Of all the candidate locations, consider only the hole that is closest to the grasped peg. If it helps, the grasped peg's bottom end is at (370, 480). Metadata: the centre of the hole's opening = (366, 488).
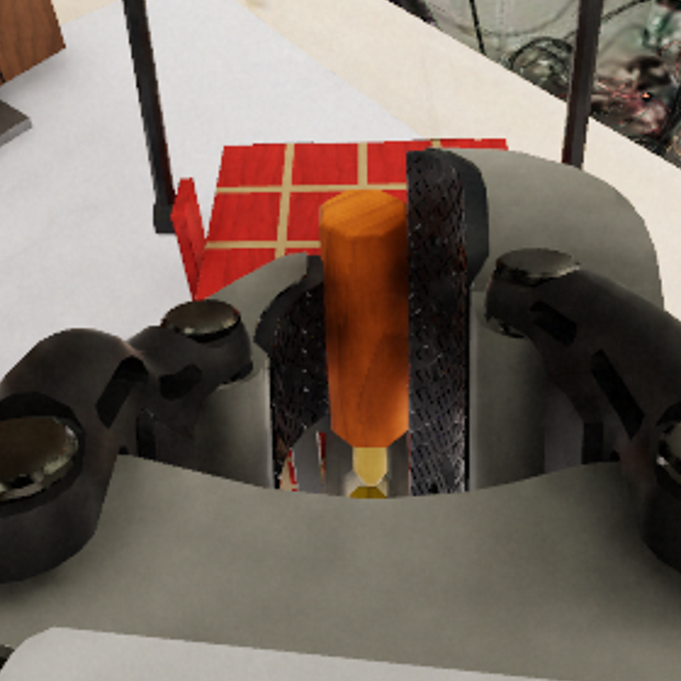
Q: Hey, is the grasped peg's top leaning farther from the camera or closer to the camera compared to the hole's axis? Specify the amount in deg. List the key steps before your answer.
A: If it were straight, the grasped peg would be seen about 28° from end-on
It's seen about 39° from end-on
Its top leans 39 - 28 = 11° farther from the camera, so its lower end points closer to the camera
Final answer: 11° farther
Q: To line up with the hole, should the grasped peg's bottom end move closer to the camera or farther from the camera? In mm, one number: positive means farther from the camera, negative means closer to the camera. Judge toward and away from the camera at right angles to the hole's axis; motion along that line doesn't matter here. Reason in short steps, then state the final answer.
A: Lower end at (370, 480), hole at (366, 488)
Gap along the axis ≈ 2.0 mm
Pushed straight in, it lands at (371, 485)
Its miss has a component of 2.7 px farther from the camera
Scale that way ≈ 5.1 px/mm
Offset = 2.7 / 5.1 = 0.5 mm
Final answer: -0.5
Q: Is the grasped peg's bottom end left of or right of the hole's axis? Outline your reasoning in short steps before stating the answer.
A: Lower end at (370, 480), hole at (366, 488)
Gap along the axis ≈ 2.0 mm
Pushed straight in, it lands at (371, 485)
Its miss has a component of 4.3 px right
Scale that way ≈ 5.43 px/mm
Offset = 4.3 / 5.43 = 0.8 mm
Final answer: Right
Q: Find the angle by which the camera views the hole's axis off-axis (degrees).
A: 27
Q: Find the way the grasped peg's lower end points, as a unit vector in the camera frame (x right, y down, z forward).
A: [0.07, 0.85, 0.51]
